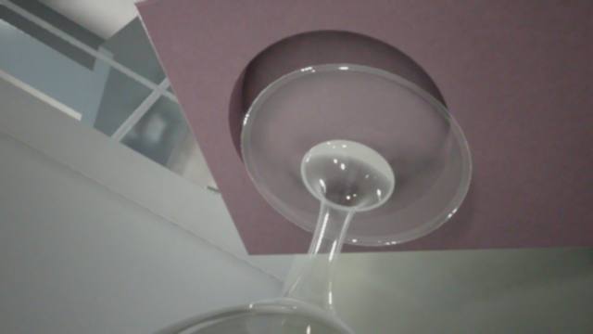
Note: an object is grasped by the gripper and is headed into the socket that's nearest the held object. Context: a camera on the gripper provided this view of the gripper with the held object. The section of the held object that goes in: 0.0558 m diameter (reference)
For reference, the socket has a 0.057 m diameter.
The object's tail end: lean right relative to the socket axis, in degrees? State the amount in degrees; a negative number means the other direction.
-1
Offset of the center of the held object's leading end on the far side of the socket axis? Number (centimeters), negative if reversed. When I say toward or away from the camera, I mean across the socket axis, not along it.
+0.14
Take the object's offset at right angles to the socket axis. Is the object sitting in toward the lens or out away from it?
out
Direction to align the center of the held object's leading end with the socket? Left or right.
left
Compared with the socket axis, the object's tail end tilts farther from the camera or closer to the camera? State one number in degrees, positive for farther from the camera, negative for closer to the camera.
+4
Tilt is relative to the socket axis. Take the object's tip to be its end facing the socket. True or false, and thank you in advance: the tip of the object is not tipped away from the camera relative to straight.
True
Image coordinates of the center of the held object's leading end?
(350, 163)
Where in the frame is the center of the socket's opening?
(334, 137)
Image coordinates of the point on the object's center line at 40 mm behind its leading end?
(310, 299)
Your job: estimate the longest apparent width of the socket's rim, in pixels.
227 px
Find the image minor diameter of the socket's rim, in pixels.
186 px
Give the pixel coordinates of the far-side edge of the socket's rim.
(314, 215)
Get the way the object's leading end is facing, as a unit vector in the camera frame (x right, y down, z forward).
[0.27, -0.64, 0.72]
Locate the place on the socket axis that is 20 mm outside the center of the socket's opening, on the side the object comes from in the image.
(319, 186)
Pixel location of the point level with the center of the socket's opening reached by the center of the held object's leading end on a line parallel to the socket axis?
(354, 147)
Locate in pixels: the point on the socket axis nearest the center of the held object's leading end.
(329, 153)
